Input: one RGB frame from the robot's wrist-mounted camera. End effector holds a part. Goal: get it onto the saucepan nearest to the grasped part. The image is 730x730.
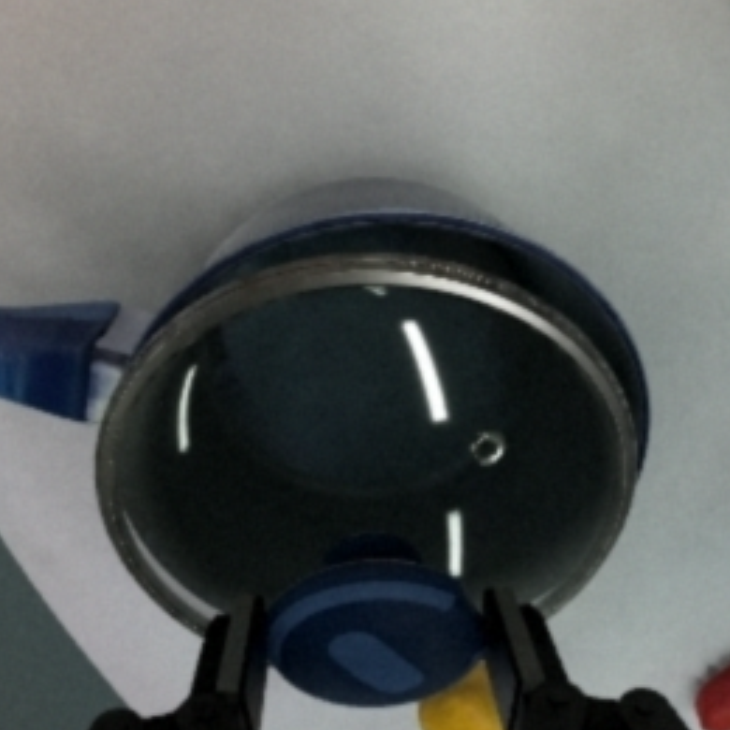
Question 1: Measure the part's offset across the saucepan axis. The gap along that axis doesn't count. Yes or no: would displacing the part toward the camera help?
Yes
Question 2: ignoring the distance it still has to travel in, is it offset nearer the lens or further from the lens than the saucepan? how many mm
further from the lens, 8.5 mm
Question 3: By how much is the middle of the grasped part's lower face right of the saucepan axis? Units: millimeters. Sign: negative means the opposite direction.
-7.4
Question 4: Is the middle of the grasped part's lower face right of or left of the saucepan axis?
Left
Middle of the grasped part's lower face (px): [367, 515]
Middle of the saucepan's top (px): [388, 487]
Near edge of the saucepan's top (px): [362, 210]
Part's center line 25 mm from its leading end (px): [371, 574]
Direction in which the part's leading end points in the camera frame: [-0.08, -0.50, 0.86]
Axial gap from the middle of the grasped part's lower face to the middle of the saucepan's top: 2.4 mm
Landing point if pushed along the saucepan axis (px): [367, 510]
